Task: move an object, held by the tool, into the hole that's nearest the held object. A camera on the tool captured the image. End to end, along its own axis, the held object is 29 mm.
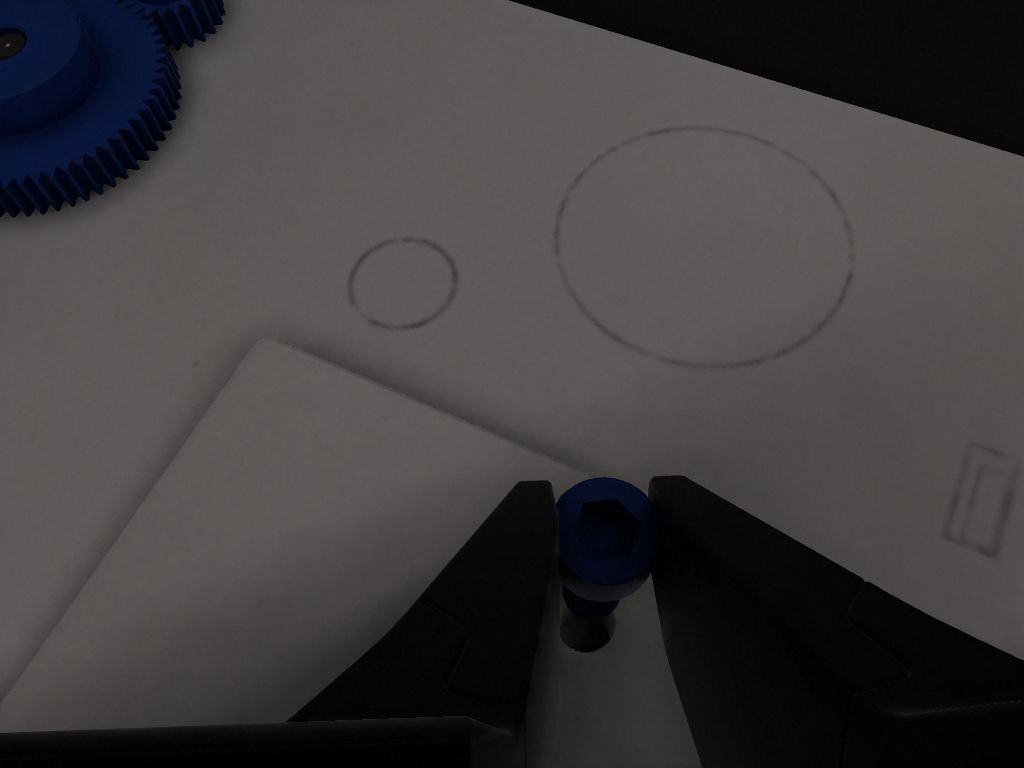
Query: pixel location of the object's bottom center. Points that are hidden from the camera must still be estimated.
(591, 591)

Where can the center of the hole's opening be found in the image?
(585, 621)

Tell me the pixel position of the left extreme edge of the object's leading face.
(561, 591)

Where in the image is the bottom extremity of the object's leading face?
(592, 620)

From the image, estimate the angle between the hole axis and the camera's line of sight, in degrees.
13 deg

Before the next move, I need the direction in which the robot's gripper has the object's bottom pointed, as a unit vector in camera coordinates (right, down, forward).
[0.02, 0.46, 0.89]

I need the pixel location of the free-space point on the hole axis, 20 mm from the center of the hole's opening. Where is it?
(589, 587)

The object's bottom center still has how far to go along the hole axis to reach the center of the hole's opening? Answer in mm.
Hard to tell from nearly end-on: roughly 2 to 18 mm. A look from the side would settle it.

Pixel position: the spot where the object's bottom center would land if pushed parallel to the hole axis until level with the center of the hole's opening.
(588, 612)

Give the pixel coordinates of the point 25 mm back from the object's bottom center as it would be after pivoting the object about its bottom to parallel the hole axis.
(598, 535)

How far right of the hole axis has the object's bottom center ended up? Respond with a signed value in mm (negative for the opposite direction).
0.6

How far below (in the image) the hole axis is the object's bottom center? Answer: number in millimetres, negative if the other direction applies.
-1.5

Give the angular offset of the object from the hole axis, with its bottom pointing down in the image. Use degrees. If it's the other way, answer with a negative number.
-1

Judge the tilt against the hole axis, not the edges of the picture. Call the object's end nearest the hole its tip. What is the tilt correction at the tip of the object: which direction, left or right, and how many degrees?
Right, 2°

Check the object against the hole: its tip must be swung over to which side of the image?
Right

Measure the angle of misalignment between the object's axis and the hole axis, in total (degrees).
2 deg
